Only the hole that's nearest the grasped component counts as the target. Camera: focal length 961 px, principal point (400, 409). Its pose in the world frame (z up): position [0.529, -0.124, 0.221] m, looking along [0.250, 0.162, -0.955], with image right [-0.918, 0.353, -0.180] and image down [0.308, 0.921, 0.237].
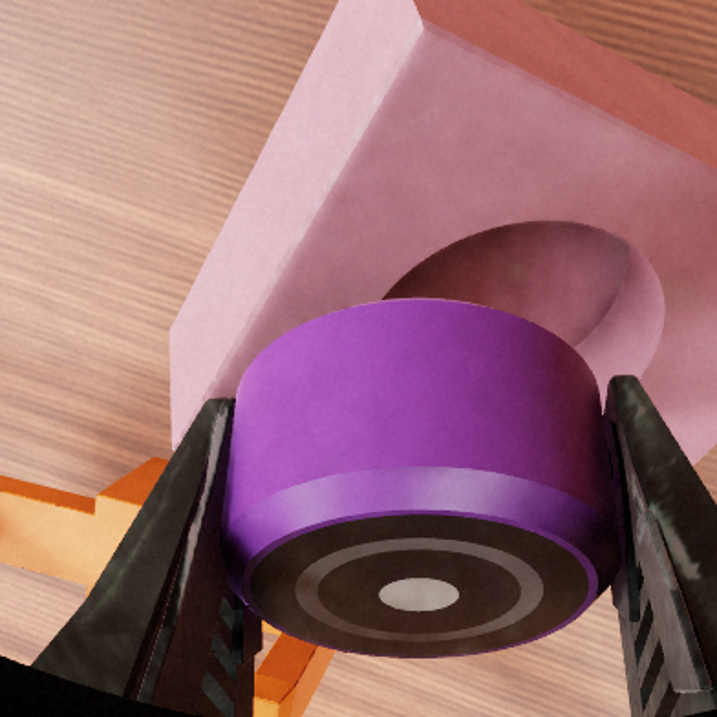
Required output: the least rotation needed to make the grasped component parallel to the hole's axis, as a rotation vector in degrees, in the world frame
[4, -10, 8]

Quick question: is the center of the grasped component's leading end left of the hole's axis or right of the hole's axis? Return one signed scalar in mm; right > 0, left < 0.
-14.6

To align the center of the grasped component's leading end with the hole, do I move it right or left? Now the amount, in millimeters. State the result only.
Right, 14.6 mm

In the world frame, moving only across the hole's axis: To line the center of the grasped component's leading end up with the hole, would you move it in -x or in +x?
-x

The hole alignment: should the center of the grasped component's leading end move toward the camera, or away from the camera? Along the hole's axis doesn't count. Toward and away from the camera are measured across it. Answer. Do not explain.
Away

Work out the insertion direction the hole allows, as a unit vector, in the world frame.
[0.11, -0.61, -0.78]

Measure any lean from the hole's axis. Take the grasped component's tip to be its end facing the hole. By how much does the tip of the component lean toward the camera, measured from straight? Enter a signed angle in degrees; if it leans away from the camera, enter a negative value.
6°

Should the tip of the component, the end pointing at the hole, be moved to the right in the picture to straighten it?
No
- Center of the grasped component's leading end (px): (417, 400)
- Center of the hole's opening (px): (511, 352)
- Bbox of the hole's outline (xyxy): [355, 221, 664, 457]
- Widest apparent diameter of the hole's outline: 320 px
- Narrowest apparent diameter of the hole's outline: 221 px
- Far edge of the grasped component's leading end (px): (454, 482)
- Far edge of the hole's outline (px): (537, 446)
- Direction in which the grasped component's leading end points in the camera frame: [0.00, -0.82, 0.57]
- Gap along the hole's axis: 17.6 mm
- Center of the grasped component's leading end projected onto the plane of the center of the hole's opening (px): (394, 312)
